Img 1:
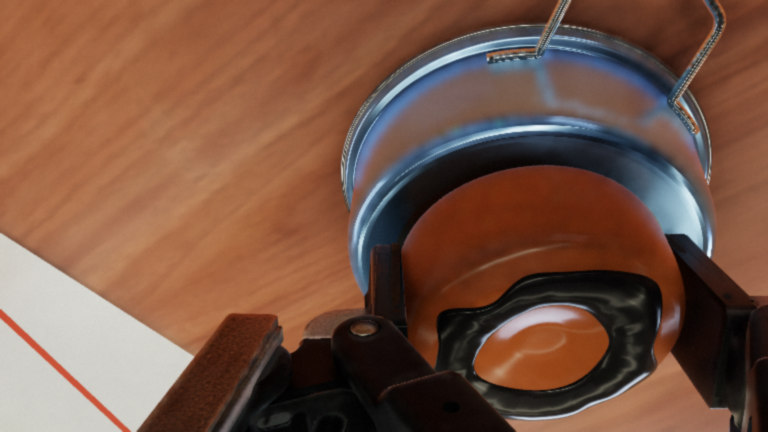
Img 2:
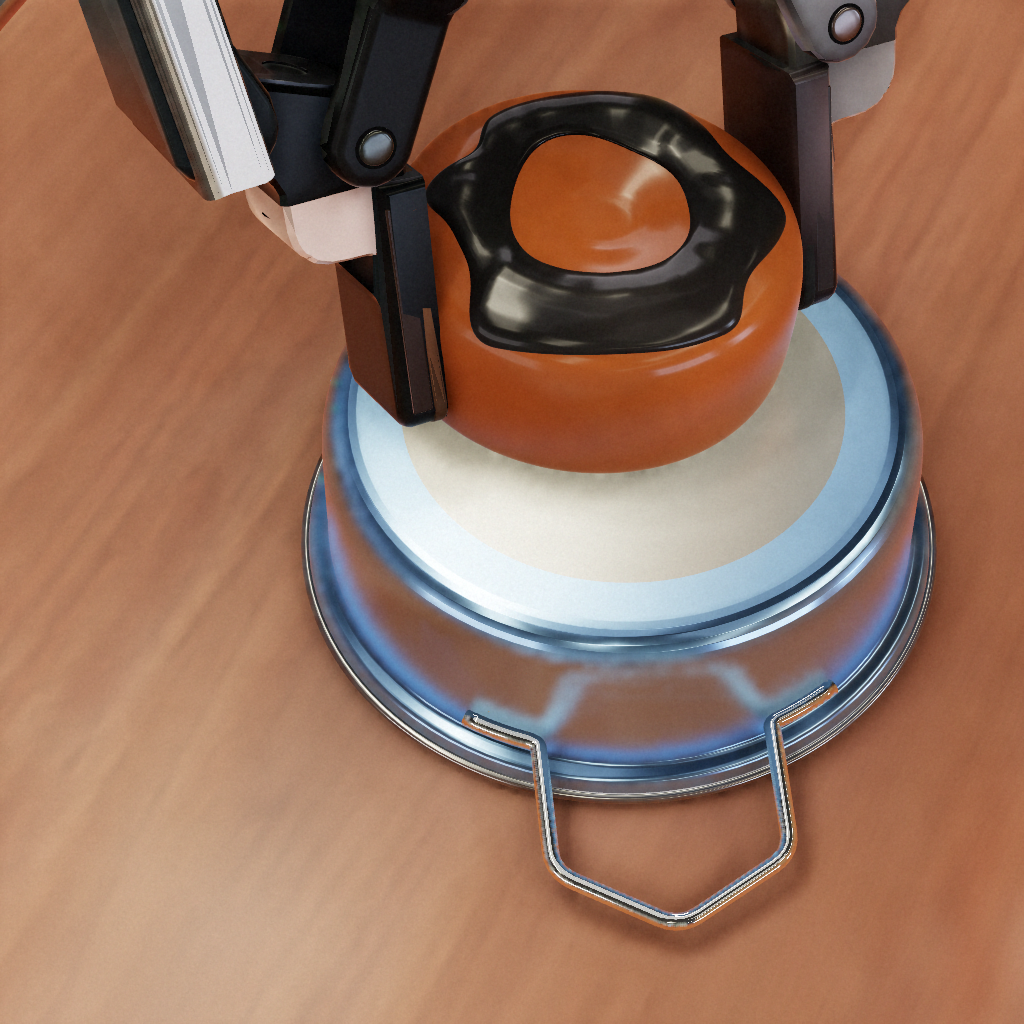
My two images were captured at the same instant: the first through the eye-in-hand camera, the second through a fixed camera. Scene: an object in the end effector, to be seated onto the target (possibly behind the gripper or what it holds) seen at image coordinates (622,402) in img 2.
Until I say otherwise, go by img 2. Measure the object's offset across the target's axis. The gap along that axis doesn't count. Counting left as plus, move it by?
-6 mm
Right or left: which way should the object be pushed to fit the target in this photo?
It should be pushed to the right.
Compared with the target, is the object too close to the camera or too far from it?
Too far
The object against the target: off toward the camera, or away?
away
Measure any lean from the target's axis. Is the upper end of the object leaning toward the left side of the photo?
No
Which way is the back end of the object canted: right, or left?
It's canted right.
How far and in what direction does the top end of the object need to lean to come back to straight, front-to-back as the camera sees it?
4° toward the camera
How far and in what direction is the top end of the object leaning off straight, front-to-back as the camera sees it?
4° away from the camera
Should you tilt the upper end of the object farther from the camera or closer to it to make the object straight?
closer
